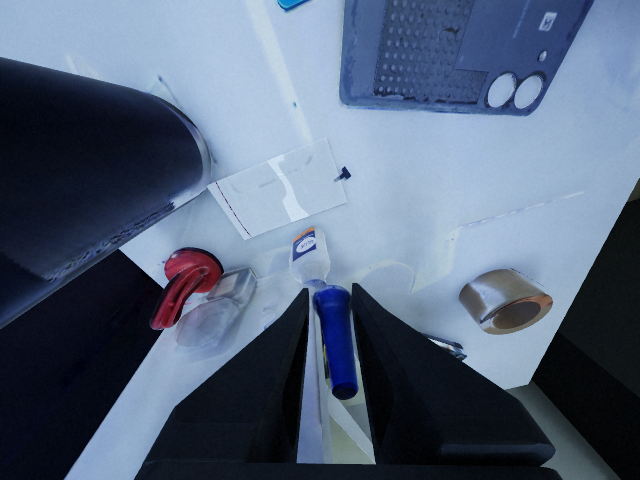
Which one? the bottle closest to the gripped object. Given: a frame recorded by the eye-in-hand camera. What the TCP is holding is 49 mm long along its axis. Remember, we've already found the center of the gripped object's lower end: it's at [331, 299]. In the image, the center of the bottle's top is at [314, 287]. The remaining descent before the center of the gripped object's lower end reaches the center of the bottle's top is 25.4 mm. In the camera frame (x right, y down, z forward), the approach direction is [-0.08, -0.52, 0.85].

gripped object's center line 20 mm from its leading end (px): [336, 327]
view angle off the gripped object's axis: 42°
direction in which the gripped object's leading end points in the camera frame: [-0.05, -0.42, 0.91]
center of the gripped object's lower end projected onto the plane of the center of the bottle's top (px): [326, 270]

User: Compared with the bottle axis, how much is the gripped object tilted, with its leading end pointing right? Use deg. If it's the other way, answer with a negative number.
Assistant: +1

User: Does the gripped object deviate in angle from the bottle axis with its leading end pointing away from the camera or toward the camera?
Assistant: away

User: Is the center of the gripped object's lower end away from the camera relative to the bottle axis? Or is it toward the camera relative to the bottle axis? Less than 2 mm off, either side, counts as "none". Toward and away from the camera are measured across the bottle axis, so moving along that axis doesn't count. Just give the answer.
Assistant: toward

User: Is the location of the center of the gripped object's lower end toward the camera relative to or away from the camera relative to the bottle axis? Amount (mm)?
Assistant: 14.6 mm toward
